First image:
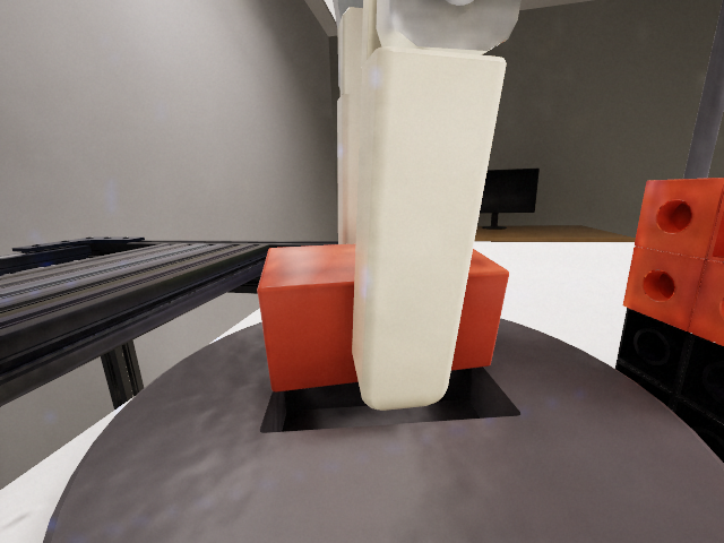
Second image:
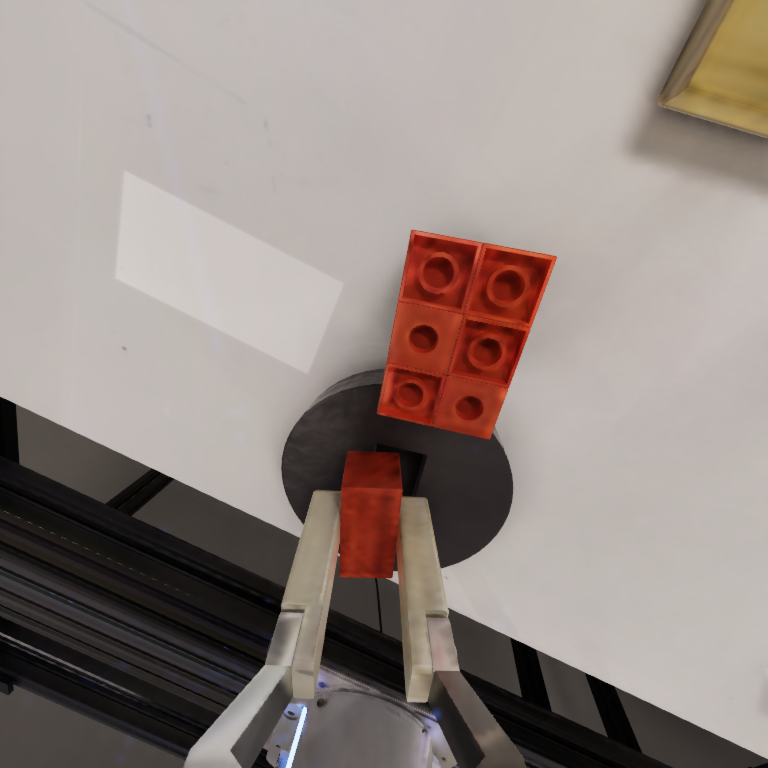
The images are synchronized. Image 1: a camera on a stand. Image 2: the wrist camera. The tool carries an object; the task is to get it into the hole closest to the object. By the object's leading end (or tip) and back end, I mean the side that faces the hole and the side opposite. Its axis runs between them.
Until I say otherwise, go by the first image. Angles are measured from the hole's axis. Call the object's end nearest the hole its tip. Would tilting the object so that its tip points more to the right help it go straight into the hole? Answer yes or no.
yes
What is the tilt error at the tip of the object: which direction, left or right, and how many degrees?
Left, 2°
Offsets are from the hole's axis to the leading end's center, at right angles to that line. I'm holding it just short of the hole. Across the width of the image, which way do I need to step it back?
To the right.
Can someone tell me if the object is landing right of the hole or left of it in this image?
It's landing left of it.
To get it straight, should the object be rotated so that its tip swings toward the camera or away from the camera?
Toward the camera
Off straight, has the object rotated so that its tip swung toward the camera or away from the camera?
Away from the camera
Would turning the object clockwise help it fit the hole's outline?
Yes.
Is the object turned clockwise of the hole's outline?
No.
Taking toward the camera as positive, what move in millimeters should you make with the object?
11.2 mm
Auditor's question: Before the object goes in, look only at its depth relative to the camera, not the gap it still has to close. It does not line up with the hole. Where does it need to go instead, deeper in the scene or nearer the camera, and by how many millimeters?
Nearer the camera, 11.2 mm
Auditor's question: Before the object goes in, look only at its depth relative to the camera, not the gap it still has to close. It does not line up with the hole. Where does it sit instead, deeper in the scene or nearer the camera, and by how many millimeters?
Deeper in the scene, 11.2 mm
